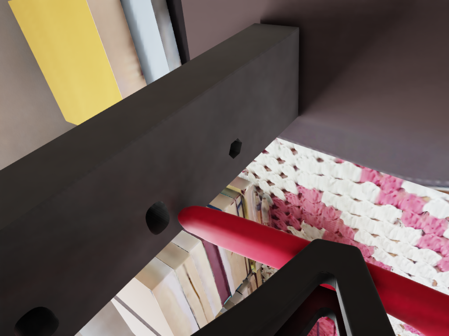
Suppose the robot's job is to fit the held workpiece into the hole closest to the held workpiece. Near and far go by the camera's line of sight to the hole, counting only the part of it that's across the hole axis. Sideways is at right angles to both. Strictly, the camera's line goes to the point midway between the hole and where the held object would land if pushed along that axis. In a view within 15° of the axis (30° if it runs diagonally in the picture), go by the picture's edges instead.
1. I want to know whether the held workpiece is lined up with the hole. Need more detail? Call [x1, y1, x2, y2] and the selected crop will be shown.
[110, 90, 310, 290]
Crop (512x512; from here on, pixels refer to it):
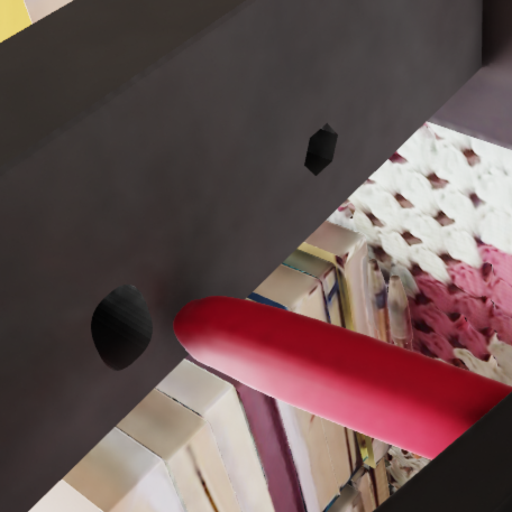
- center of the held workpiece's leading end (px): (181, 318)
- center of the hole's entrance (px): (123, 328)
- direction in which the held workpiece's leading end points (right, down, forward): [-0.81, -0.20, 0.55]
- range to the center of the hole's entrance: 14.5 cm
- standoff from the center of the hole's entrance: 4.0 mm
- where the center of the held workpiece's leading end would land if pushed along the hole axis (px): (166, 309)
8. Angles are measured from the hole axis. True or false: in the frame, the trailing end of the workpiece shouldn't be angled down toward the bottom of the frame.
False
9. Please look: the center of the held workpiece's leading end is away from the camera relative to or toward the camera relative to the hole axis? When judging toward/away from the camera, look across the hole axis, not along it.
away
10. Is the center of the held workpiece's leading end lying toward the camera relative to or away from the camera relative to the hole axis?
away
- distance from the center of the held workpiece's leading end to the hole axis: 10.0 mm
